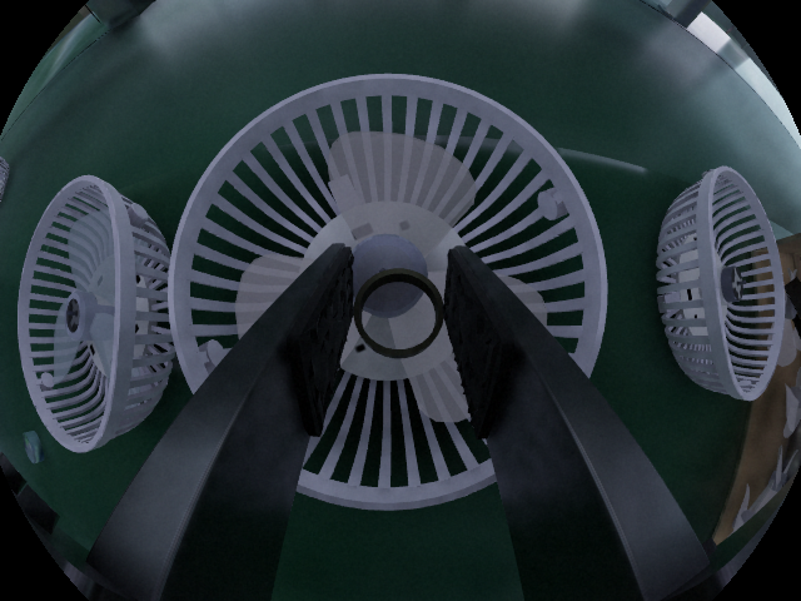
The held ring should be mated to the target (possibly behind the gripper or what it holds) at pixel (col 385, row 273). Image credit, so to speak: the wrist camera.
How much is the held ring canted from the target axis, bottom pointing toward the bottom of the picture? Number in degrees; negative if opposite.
13

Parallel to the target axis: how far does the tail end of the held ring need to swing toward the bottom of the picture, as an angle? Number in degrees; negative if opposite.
13

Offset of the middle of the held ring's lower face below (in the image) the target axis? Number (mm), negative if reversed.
15.4

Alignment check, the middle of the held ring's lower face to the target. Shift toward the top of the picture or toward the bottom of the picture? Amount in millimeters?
15.4 mm up

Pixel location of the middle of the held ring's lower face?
[398, 316]

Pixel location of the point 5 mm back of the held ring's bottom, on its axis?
[398, 312]

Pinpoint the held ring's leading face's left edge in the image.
[356, 316]

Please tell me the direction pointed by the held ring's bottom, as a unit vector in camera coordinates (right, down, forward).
[-0.02, 0.31, 0.95]

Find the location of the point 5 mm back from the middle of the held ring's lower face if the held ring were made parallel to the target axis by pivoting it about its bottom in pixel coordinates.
[398, 315]

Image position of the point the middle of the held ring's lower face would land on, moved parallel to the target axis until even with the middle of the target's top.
[398, 316]
